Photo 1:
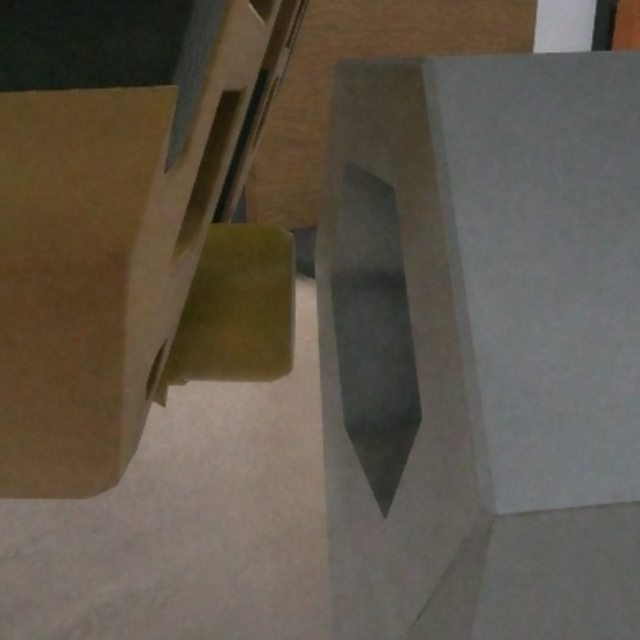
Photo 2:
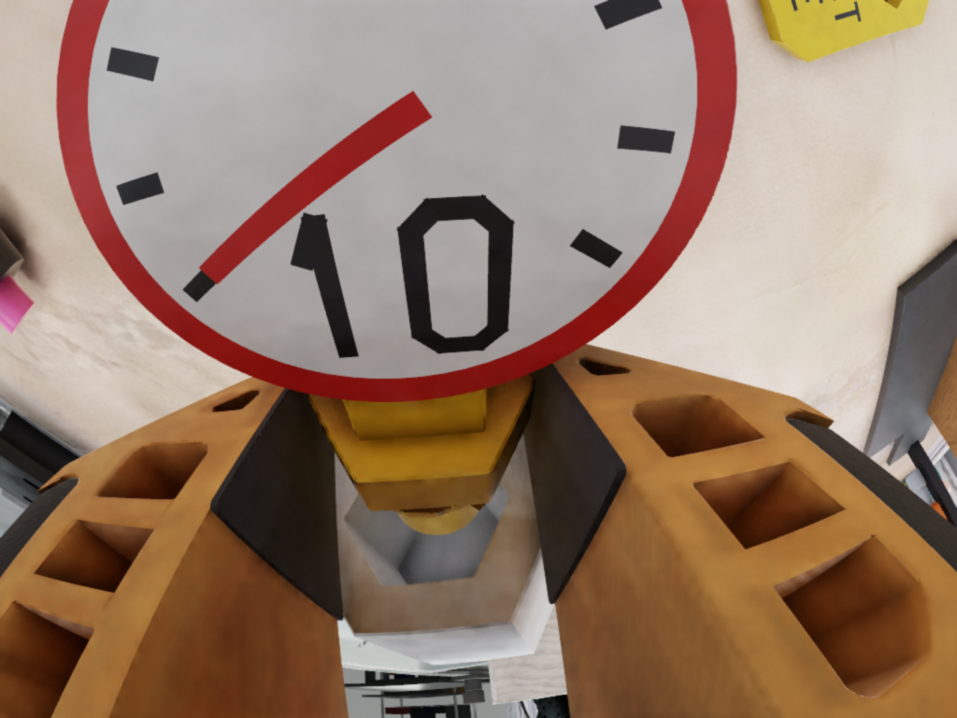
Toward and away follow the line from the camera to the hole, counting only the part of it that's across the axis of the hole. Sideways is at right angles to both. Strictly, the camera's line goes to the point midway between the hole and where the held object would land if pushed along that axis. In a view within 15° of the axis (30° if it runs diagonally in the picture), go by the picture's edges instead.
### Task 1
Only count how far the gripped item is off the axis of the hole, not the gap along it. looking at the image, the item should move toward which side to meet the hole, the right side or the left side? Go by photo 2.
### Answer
the left side

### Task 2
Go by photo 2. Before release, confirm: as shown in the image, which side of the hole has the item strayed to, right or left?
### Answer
Right

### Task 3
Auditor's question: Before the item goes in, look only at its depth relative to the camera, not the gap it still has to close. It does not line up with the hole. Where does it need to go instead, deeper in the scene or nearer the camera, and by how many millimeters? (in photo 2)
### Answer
Deeper in the scene, 3.2 mm

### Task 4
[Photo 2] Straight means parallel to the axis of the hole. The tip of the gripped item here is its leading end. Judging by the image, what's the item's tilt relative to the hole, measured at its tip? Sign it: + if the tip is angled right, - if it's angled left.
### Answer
-8°

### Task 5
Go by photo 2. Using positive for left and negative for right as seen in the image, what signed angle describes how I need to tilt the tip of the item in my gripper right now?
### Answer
-8°

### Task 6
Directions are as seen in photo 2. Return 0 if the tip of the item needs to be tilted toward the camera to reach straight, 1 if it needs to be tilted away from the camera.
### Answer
0

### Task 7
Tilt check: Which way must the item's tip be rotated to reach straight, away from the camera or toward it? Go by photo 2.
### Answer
The tip must be rotated 6° toward the camera.

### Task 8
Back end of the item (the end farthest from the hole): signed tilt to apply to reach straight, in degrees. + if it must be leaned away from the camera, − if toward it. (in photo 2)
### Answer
6°
